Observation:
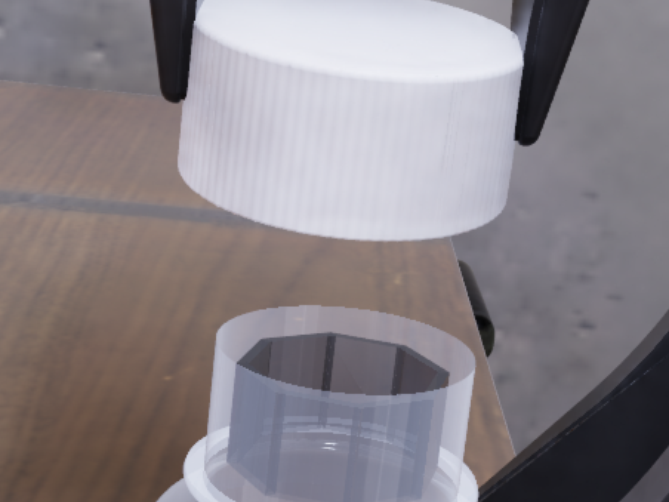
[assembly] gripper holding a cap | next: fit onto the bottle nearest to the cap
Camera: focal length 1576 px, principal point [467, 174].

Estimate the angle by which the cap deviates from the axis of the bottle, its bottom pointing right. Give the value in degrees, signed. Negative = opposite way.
-1
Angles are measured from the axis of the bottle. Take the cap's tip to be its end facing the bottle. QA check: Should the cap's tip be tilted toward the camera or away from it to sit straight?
The tip should be tilted 7° toward the camera.
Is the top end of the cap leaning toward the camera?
Yes
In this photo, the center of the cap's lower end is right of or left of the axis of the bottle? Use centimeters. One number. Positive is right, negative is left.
-0.23
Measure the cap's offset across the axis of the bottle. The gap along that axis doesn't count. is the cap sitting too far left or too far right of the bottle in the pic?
too far left
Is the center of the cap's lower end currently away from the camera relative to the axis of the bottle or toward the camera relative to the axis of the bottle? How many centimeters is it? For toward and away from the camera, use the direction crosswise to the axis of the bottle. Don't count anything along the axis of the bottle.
Toward, 1.02 cm
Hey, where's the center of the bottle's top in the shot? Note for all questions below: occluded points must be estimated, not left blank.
[343, 367]
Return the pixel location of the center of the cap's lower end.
[343, 178]
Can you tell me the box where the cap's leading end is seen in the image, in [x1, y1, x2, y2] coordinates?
[178, 124, 506, 242]
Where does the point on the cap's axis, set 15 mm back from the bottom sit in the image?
[359, 50]
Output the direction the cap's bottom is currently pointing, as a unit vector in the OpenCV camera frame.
[-0.14, 0.94, 0.33]
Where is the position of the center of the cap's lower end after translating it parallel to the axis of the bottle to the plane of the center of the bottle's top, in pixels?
[321, 394]
